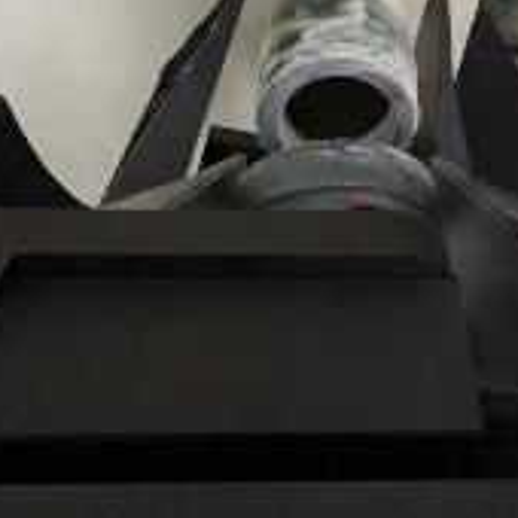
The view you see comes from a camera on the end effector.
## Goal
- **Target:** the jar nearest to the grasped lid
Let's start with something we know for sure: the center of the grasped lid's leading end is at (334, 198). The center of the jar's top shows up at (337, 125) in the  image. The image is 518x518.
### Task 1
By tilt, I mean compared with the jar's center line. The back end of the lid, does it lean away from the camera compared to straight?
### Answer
Yes
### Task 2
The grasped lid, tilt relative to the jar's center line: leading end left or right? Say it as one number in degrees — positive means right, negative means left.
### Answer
-1
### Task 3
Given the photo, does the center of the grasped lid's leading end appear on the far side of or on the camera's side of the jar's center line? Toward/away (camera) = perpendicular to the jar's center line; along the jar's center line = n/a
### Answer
Far side
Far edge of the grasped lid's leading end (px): (334, 248)
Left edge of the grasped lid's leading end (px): (230, 203)
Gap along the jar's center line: 15.0 mm
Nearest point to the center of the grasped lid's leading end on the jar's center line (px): (337, 171)
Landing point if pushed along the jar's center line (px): (335, 150)
